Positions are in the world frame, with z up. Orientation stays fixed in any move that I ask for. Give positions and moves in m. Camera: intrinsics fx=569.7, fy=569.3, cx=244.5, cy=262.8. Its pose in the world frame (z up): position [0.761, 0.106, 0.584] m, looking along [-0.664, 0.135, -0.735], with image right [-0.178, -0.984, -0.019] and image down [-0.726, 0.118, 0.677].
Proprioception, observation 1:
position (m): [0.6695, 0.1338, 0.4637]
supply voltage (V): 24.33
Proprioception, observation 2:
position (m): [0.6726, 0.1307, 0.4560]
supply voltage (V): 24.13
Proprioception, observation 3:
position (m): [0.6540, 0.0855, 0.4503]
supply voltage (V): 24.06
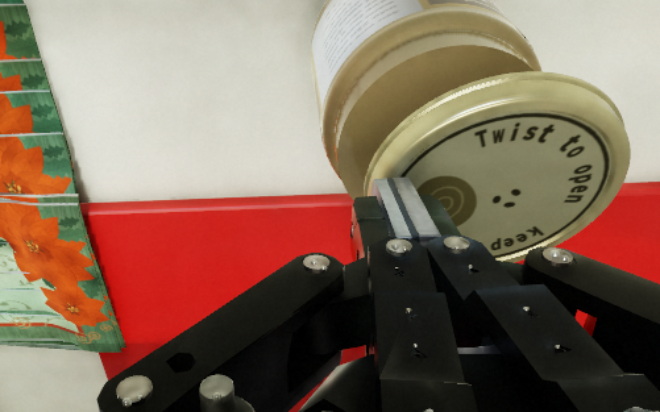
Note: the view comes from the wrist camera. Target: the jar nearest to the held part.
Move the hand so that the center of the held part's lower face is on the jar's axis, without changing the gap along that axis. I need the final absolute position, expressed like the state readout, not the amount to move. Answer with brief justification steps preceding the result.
Now at [0.6540, 0.0855, 0.4503]
Move by [0.0027, 0.0096, 0.0000]
x: 0.6540 + 0.0027 = 0.6567
y: 0.0855 + 0.0096 = 0.0951
z: 0.4503 + 0.0000 = 0.4503
Answer: [0.6567, 0.0951, 0.4503]

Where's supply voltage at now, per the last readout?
24.06 V

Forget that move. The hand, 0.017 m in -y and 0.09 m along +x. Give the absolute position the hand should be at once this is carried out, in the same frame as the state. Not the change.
[0.7440, 0.0685, 0.4503]
